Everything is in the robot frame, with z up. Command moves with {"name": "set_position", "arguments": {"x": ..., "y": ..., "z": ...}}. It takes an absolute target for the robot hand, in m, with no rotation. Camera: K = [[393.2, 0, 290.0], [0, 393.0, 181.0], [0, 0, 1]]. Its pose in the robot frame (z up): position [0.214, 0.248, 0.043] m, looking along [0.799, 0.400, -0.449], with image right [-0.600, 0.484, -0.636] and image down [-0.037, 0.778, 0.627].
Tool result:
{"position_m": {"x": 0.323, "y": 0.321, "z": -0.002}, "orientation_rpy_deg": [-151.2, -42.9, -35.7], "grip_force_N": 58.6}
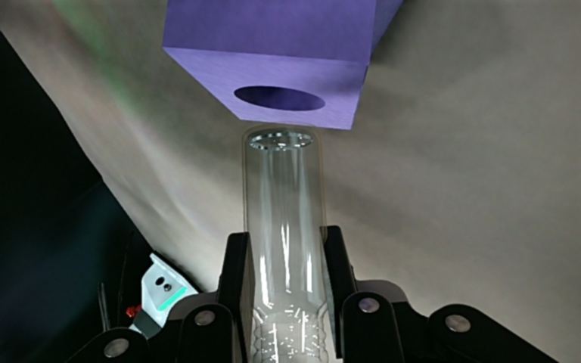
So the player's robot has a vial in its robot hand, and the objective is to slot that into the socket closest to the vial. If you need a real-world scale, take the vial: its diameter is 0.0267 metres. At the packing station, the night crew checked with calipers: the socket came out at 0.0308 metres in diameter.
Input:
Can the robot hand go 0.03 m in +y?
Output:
{"name": "set_position", "arguments": {"x": 0.323, "y": 0.351, "z": -0.002}}
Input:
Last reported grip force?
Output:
58.6 N
